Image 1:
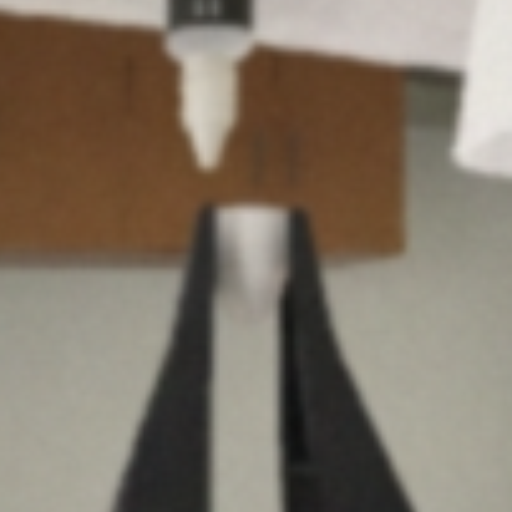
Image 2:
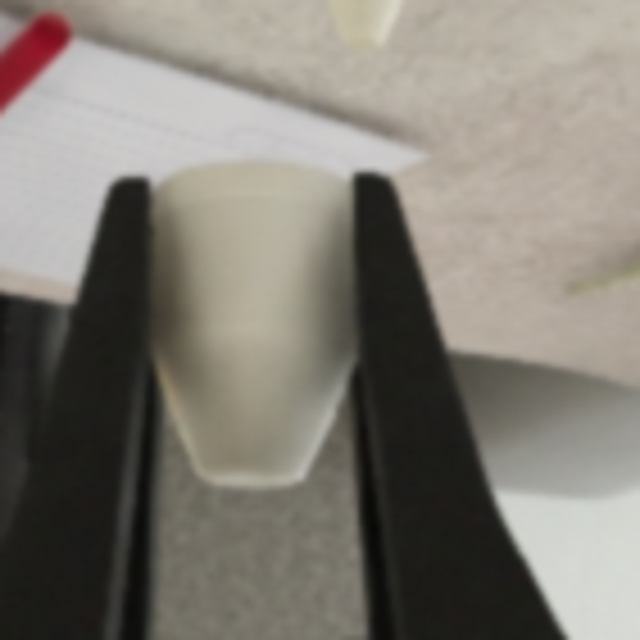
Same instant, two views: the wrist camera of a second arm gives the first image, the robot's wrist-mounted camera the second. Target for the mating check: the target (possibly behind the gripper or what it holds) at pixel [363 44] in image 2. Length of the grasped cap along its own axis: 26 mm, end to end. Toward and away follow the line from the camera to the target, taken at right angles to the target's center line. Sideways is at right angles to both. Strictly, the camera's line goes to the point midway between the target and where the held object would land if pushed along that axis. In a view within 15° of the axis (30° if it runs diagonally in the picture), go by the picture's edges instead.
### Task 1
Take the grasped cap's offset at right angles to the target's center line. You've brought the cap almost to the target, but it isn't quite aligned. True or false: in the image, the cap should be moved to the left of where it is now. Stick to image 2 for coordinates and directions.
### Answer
False
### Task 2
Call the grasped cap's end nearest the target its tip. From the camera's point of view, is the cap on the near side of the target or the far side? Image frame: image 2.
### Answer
The far side.
